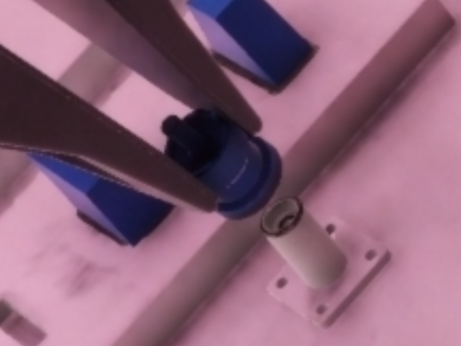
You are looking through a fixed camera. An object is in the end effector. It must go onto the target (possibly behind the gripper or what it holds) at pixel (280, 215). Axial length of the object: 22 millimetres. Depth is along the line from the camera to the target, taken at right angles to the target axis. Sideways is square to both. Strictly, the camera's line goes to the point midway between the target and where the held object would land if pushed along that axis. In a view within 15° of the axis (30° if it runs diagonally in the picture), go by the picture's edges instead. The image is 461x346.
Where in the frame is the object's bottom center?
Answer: (248, 181)

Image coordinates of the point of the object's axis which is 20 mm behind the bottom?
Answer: (176, 129)

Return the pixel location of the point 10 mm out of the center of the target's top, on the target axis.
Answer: (249, 179)

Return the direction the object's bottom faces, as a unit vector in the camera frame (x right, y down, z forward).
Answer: [0.59, 0.41, 0.70]

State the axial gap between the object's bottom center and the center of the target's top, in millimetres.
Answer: 10 mm

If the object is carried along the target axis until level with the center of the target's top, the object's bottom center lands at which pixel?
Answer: (278, 216)

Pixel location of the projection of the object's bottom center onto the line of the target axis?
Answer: (250, 181)

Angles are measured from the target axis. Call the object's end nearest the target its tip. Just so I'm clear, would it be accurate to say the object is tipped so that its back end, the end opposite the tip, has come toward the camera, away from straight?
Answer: Yes

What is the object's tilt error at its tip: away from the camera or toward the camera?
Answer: The tip is off by 7.0° away from the camera.

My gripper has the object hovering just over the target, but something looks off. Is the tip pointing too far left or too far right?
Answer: Too far right.

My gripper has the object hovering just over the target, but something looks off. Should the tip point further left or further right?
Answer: Further left.
